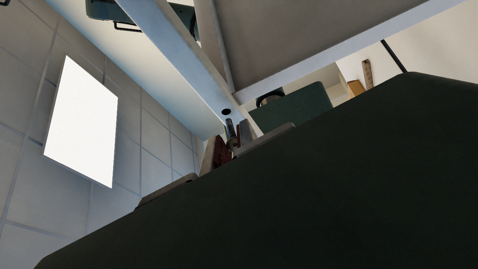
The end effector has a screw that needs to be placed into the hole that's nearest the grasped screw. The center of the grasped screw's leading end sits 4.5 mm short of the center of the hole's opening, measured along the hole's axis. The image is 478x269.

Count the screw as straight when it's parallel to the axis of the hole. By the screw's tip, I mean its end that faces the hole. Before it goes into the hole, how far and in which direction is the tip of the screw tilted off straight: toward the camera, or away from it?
15° away from the camera
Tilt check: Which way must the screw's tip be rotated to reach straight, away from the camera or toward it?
The tip must be rotated 15° toward the camera.
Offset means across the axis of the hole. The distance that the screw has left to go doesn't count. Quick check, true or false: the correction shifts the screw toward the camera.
True
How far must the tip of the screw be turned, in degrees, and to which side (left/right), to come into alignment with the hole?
2 degrees, right
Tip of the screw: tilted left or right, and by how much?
Left by 2°
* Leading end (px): (228, 120)
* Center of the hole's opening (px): (226, 111)
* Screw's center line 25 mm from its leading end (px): (234, 143)
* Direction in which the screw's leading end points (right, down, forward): [-0.18, -0.59, 0.79]
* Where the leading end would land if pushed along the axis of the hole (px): (227, 115)
